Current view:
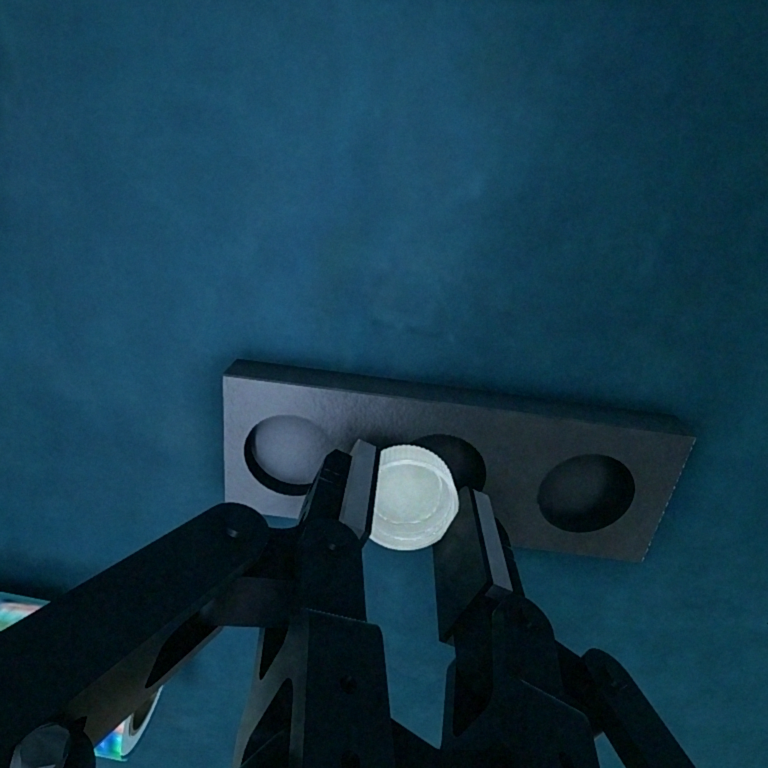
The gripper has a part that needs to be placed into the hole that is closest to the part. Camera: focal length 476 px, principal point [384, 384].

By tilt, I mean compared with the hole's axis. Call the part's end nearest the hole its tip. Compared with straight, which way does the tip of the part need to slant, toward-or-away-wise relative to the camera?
Toward the camera
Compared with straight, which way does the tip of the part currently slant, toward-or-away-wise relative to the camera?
Away from the camera
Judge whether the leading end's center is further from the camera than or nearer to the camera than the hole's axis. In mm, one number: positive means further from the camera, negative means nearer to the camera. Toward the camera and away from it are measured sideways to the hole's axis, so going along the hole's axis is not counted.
-0.8
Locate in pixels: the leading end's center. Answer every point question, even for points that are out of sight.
[404, 486]
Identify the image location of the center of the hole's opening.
[438, 475]
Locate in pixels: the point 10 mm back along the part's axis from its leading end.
[406, 505]
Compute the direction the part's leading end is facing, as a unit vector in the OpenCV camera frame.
[0.01, -0.33, 0.94]
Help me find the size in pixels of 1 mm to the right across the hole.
3.2
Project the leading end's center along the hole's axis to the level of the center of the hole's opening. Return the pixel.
[404, 474]
